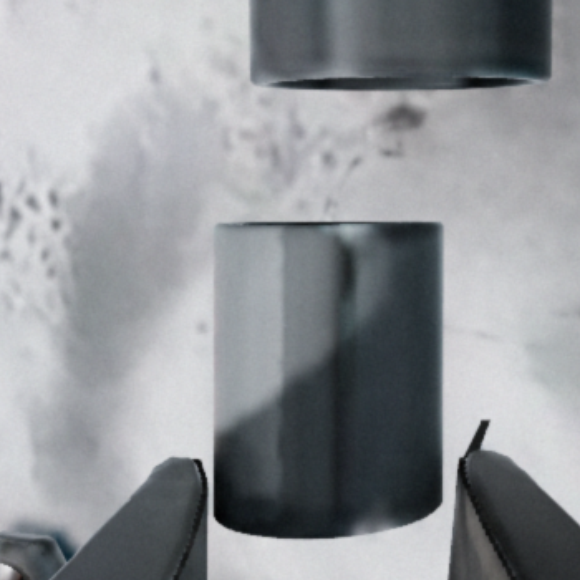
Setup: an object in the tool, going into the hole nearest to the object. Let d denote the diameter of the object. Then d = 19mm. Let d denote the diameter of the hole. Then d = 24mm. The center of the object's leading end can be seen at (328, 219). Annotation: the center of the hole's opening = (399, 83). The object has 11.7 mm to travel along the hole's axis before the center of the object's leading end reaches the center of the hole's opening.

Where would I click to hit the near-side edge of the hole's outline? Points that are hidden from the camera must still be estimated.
(403, 76)

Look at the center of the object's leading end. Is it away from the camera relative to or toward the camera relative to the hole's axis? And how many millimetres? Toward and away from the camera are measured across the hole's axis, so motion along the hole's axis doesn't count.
Hard to tell from this view: somewhere between 20.0 mm toward and 8.0 mm toward. A closer look or another angle would help.

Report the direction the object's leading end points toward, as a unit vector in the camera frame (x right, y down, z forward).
[0.00, -1.00, -0.01]

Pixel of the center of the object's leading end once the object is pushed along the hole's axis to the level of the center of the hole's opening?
(327, 76)

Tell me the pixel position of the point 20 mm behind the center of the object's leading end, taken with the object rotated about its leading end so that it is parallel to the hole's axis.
(328, 453)

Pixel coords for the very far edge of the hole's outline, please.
(395, 89)

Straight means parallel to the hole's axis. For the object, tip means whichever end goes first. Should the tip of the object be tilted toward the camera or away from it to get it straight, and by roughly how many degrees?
Toward the camera, 6°

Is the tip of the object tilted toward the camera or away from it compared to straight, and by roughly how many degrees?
Away from the camera, 6°

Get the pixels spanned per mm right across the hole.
10.8

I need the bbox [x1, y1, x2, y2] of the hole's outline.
[269, 76, 531, 89]
